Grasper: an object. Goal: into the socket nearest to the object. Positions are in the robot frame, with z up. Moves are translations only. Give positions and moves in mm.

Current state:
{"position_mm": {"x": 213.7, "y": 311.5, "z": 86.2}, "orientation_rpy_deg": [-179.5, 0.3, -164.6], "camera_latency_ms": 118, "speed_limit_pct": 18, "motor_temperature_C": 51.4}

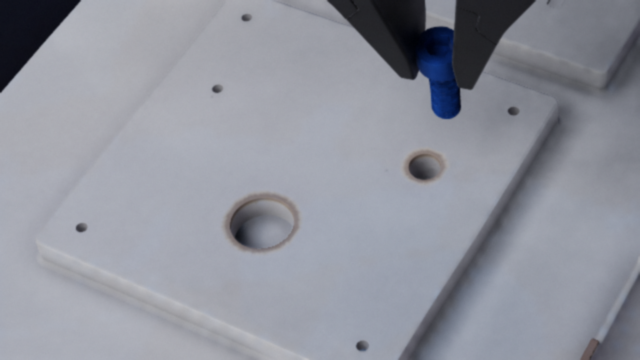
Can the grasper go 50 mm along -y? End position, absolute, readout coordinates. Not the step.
{"x": 213.7, "y": 261.5, "z": 86.2}
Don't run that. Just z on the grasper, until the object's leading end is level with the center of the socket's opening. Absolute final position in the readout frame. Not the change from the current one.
{"x": 213.7, "y": 311.5, "z": 58.8}
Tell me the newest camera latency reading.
118 ms
